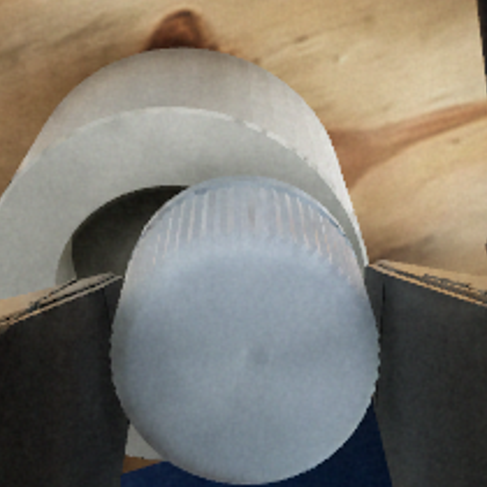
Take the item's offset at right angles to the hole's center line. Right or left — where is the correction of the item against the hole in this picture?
Left
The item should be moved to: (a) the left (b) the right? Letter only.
a
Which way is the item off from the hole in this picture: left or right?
right
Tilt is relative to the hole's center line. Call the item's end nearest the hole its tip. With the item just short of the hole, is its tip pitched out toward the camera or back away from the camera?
Back away from the camera
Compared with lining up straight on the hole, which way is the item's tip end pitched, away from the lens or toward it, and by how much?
Away from the lens, 5°
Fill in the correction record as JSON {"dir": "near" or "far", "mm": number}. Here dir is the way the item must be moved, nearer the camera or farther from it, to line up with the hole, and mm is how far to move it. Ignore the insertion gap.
{"dir": "far", "mm": 3.5}
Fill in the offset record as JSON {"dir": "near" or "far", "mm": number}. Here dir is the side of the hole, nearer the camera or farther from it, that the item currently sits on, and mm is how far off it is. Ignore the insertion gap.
{"dir": "near", "mm": 3.5}
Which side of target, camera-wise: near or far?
Near.
